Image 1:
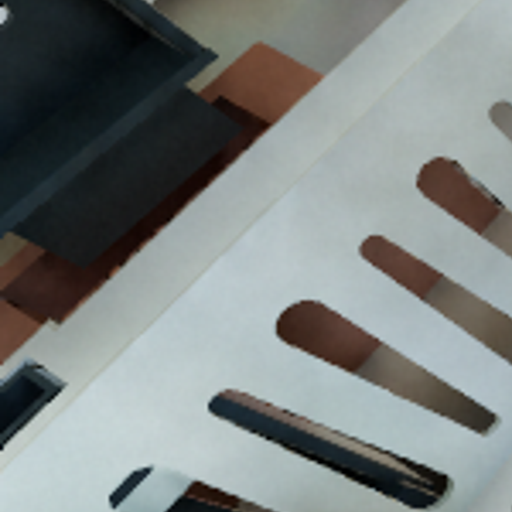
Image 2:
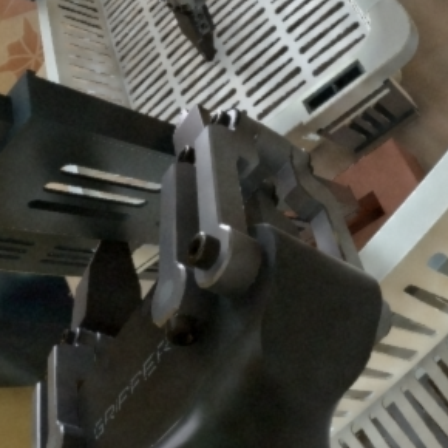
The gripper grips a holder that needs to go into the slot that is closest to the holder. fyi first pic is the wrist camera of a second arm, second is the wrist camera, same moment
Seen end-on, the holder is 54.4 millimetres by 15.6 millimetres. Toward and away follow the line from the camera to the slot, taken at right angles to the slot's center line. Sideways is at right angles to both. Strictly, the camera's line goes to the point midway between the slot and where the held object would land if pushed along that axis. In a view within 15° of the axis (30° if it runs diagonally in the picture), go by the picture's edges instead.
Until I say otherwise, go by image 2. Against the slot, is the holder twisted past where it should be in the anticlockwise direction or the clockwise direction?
clockwise

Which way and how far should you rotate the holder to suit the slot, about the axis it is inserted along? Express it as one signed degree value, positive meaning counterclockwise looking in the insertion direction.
+1.9°

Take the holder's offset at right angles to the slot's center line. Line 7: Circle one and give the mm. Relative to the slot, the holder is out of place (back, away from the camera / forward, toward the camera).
Back, away from the camera, 6.1 mm

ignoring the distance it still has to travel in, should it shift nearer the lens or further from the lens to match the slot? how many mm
nearer the lens, 6.1 mm

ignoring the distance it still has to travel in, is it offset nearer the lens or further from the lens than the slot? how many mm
further from the lens, 6.1 mm

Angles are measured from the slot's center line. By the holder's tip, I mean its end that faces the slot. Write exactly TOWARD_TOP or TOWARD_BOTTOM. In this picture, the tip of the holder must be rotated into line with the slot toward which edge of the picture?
TOWARD_BOTTOM

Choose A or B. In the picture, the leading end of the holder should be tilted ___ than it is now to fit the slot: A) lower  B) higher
A

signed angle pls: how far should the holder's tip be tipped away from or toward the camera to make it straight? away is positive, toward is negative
-1.6°

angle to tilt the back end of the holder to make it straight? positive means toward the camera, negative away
-1.6°

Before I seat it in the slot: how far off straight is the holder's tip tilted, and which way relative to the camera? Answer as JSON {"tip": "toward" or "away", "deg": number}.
{"tip": "away", "deg": 1.6}
